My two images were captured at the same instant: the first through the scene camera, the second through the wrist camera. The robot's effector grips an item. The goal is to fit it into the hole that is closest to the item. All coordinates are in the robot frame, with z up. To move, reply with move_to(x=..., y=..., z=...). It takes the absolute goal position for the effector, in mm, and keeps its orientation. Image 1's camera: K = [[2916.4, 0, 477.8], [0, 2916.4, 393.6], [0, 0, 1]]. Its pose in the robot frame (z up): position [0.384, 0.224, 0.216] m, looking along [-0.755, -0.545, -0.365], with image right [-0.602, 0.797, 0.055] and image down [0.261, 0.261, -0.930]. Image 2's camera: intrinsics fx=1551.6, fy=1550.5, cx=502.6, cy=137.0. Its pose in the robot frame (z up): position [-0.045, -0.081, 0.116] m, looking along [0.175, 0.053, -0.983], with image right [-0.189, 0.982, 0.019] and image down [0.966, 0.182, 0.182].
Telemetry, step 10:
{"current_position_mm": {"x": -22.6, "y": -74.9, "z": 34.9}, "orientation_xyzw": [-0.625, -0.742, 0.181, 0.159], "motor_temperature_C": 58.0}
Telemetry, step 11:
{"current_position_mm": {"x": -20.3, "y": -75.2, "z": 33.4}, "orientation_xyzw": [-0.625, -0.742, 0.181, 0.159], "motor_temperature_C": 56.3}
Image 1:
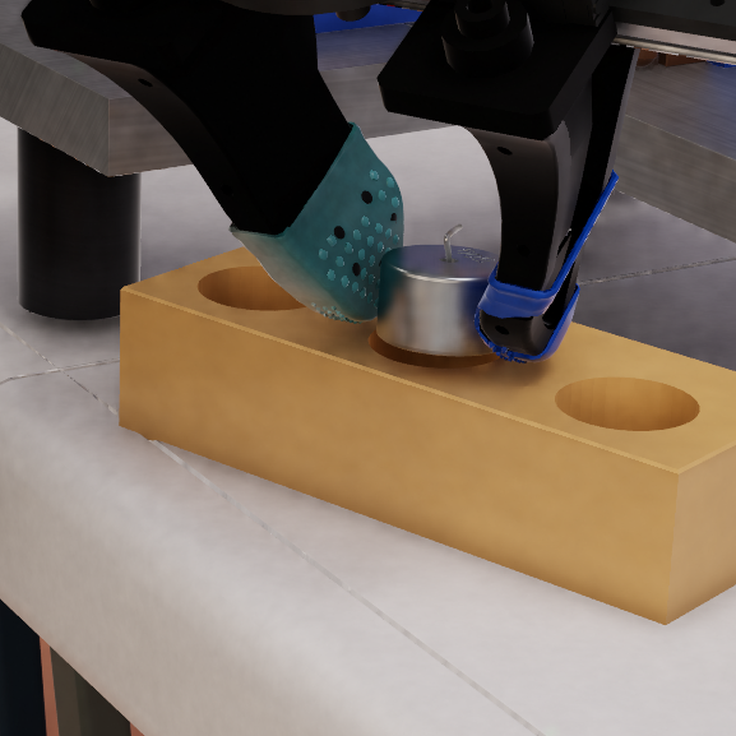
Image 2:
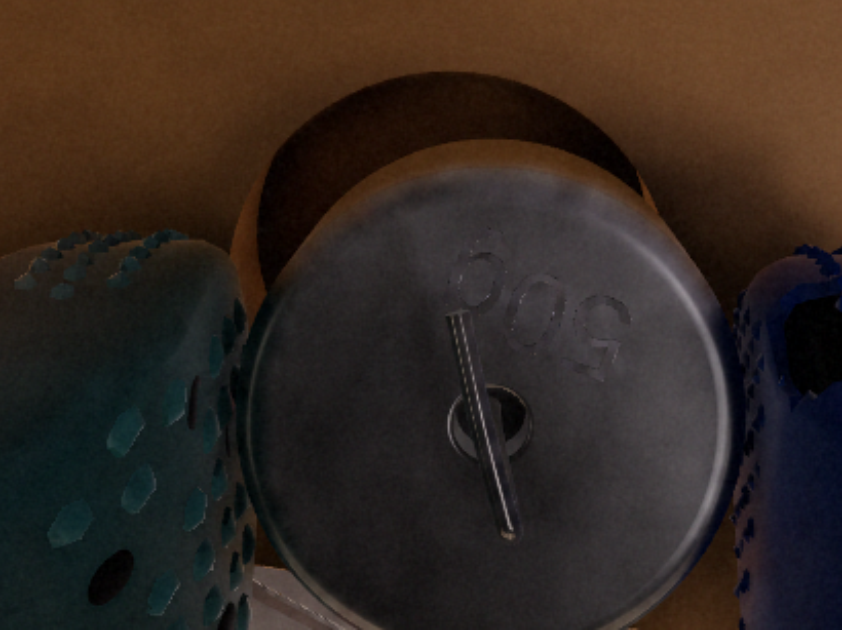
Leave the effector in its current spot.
move_to(x=-20.3, y=-75.2, z=33.4)
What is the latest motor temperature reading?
56.3 C
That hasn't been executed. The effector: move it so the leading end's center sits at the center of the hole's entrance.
move_to(x=-22.7, y=-78.1, z=31.1)
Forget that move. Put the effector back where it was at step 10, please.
move_to(x=-22.6, y=-74.9, z=34.9)
